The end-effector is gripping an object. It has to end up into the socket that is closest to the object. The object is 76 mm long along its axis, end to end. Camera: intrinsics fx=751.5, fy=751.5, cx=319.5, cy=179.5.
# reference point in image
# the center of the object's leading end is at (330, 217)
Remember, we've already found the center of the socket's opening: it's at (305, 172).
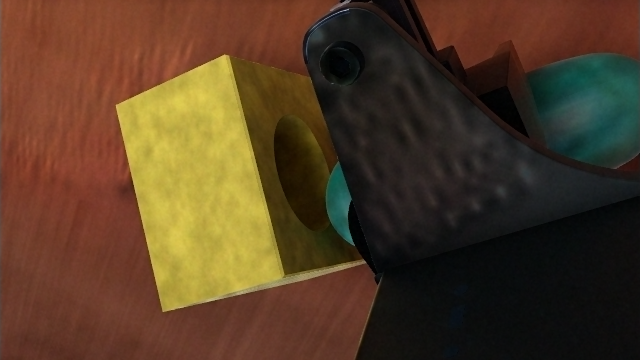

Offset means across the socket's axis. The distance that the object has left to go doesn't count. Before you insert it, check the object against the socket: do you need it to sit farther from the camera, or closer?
Closer
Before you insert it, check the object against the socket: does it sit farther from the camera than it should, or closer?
Farther
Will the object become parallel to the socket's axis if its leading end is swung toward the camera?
No
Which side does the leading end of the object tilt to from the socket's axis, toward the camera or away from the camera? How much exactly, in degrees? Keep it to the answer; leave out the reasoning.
14 degrees toward
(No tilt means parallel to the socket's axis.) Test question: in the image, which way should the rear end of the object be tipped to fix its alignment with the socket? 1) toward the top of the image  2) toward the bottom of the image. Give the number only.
2
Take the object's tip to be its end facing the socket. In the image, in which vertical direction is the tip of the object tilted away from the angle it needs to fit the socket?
Down
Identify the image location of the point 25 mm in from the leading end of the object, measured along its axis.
(431, 177)
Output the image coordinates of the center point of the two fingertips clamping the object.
(493, 155)
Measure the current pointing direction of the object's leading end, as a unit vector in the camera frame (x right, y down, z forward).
[-0.90, 0.37, 0.22]
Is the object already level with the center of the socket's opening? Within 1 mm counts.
Yes
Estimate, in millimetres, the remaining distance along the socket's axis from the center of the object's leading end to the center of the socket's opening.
0.7 mm
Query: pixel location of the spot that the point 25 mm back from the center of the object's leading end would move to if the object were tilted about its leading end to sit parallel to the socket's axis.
(428, 186)
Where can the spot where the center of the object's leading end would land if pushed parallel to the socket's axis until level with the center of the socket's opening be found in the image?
(327, 218)
